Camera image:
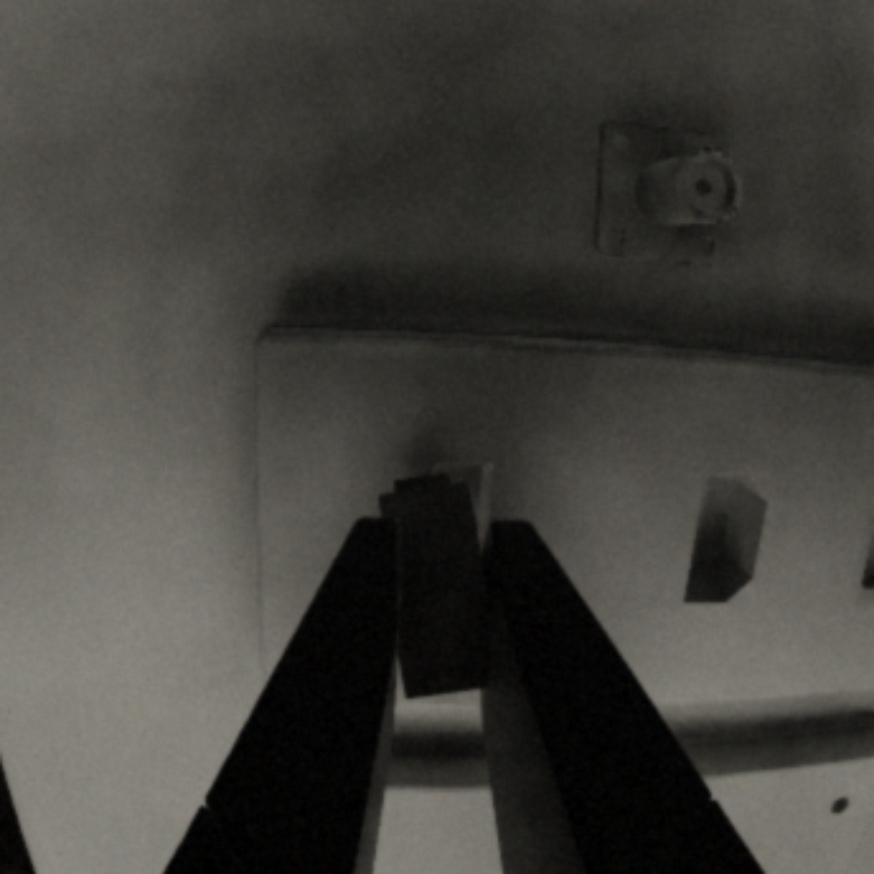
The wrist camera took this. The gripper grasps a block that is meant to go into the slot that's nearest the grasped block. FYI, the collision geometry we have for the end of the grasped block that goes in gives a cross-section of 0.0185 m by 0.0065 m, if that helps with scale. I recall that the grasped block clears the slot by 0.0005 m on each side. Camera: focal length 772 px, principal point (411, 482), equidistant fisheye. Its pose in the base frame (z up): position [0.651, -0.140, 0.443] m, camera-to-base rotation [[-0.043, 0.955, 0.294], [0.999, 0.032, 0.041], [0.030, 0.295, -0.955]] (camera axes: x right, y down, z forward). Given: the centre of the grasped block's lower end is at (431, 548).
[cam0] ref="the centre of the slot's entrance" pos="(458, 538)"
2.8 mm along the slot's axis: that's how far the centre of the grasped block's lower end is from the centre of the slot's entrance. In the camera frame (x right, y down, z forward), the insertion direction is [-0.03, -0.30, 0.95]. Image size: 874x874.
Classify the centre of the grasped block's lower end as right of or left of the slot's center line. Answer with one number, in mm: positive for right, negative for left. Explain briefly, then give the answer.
Leading end at (431, 548), slot at (458, 538)
Gap along the axis ≈ 2.8 mm
Pushed straight in, it lands at (429, 539)
Its miss has a component of 28.4 px left
Scale that way ≈ 7.93 px/mm
Offset = 28.4 / 7.93 = 3.6 mm
Answer: -3.6
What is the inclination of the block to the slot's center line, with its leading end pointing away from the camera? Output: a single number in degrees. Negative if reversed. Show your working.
Leading end at (431, 548)
20 mm back along its center line: (442, 621)
If it were straight, that would be at (442, 623)
The difference has a component of 2.5 px closer to the camera
At about 8.91 px/mm, that's 2.5 / 8.91 = 0.3 mm
Its back end leans asin(0.3 / 20) = 1° that way, so its leading end points farther from the camera
Answer: 1
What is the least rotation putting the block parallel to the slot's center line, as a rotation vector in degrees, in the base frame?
[0, 1, 0]
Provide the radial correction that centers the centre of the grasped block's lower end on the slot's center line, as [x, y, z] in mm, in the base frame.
[-0.3, 3.6, 0.0]
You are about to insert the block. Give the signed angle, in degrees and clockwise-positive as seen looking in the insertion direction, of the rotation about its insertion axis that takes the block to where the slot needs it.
+10°
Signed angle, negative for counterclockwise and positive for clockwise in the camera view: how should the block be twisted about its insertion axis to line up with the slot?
10°
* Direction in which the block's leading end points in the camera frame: [-0.03, -0.28, 0.96]
